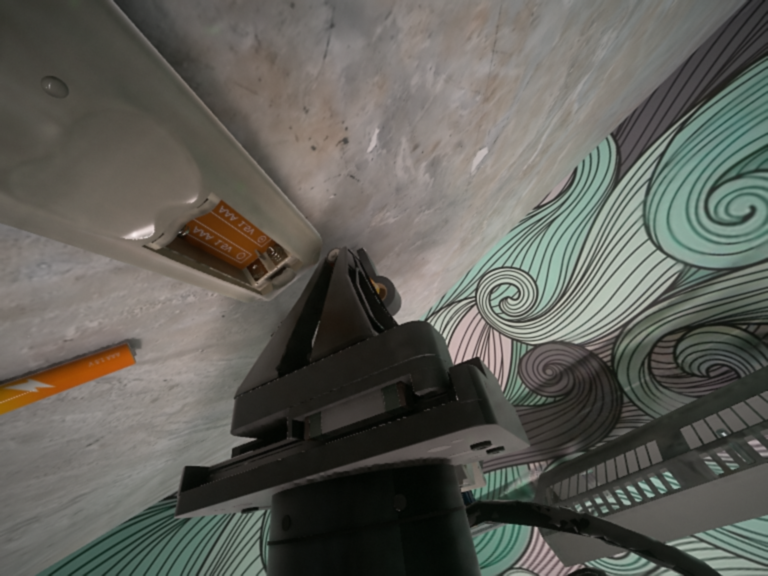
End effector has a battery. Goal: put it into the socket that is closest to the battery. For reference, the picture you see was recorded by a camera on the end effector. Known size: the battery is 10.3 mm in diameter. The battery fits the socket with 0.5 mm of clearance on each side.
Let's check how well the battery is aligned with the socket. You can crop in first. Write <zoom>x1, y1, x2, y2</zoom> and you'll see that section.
<zoom>330, 230, 430, 330</zoom>
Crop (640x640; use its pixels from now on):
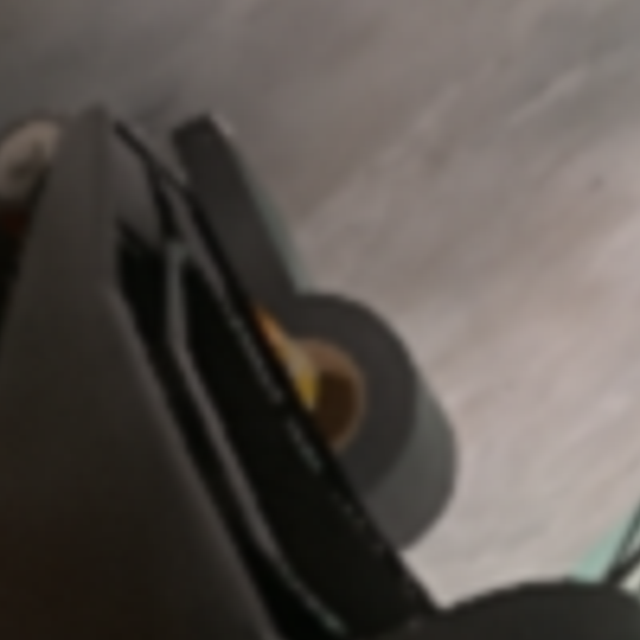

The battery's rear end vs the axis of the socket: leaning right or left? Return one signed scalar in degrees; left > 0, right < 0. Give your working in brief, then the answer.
Leading end at (272,399)
30 mm back along its center line: (111,243)
If it were straight, that would be at (193,316)
The difference has a component of 91.2 px left
At about 11.4 px/mm, that's 91.2 / 11.4 = 8.0 mm
Its rear end leans asin(8.0 / 30) = 15° that way, so its leading end points right
Answer: 15

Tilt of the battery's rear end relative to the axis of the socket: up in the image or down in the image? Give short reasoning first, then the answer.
Leading end at (272,399)
30 mm back along its center line: (111,243)
If it were straight, that would be at (193,316)
The difference has a component of 85.8 px up in the image
At about 11.29 px/mm, that's 85.8 / 11.29 = 7.6 mm
Its rear end leans asin(7.6 / 30) = 15° that way, so its leading end points down in the image
Answer: up

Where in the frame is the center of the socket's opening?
(302,401)

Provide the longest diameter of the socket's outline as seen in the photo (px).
111 px

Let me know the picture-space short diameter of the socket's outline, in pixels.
104 px

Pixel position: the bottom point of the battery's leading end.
(265,446)

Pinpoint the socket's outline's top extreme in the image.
(303,347)

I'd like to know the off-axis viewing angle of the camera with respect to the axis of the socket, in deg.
18 deg

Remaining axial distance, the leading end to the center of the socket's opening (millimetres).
7.0 mm

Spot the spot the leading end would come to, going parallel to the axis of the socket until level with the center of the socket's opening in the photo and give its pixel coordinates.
(287,415)
